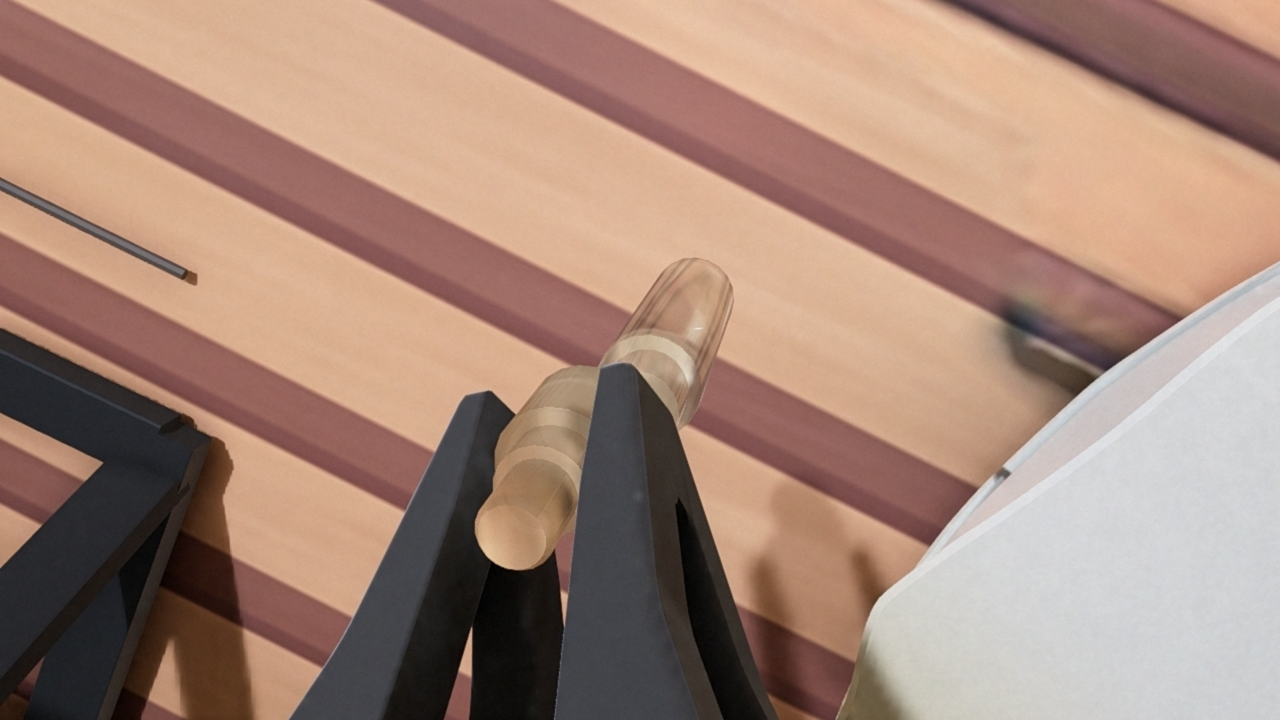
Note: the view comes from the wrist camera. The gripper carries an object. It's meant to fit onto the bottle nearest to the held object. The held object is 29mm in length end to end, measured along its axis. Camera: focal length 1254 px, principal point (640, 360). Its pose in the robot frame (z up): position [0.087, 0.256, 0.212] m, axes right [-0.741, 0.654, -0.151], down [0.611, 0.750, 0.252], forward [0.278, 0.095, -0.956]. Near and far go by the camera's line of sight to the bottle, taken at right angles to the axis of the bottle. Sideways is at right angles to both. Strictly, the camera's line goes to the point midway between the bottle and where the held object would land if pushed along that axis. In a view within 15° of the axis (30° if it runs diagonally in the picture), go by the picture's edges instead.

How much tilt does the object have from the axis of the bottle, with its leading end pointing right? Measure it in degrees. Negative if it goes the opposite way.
1
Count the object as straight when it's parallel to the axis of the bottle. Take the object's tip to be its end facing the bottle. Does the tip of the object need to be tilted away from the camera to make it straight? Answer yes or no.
yes
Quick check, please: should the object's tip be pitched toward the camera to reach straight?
No
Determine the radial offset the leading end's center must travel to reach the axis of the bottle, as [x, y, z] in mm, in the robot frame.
[-3.1, 3.5, 0.0]
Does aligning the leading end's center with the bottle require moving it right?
Yes
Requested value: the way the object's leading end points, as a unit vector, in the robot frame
[-0.10, -0.03, -0.99]
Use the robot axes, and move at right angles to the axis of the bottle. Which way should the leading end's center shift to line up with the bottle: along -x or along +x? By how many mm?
3.1 mm -x
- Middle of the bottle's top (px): (635, 412)
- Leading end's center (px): (587, 421)
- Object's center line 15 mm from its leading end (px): (551, 476)
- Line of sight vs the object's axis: 27°
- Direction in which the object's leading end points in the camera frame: [0.21, -0.33, 0.92]
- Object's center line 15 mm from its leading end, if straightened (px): (559, 465)
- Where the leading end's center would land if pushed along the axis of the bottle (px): (597, 406)
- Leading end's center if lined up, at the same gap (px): (627, 428)
